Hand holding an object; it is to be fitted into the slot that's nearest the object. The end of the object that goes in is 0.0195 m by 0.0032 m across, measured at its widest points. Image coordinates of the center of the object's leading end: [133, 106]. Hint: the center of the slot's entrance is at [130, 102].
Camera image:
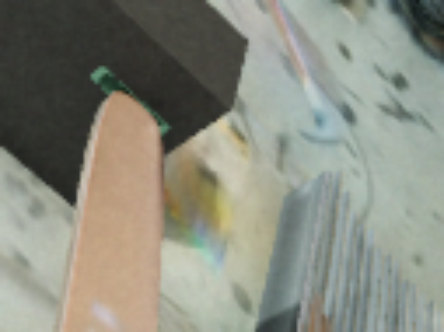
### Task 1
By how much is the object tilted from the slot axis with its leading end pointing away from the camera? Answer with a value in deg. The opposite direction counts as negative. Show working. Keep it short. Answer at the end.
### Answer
Leading end at [133, 106]
50 mm back along its center line: [123, 203]
If it were straight, that would be at [89, 238]
The difference has a component of 39.5 px closer to the camera
At about 3.32 px/mm, that's 39.5 / 3.32 = 11.9 mm
Its rear end leans asin(11.9 / 50) = 14° that way, so its leading end points farther from the camera
=> 14
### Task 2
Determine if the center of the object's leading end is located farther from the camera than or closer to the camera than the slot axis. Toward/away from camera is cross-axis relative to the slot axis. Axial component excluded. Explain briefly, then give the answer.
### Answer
Leading end at [133, 106], slot at [130, 102]
Gap along the axis ≈ 6.6 mm
Pushed straight in, it lands at [138, 91]
Its miss has a component of 12.8 px closer to the camera
Scale that way ≈ 3.1 px/mm
Offset = 12.8 / 3.1 = 4.1 mm
=> closer
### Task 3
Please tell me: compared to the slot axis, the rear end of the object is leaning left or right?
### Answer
right
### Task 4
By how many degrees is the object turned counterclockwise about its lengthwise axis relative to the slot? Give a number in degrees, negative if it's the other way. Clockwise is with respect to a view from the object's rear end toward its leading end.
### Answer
4
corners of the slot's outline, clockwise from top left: [95, 80], [107, 71], [164, 123], [152, 131]
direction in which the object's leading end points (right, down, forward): [0.04, -0.47, 0.88]
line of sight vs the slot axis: 38°
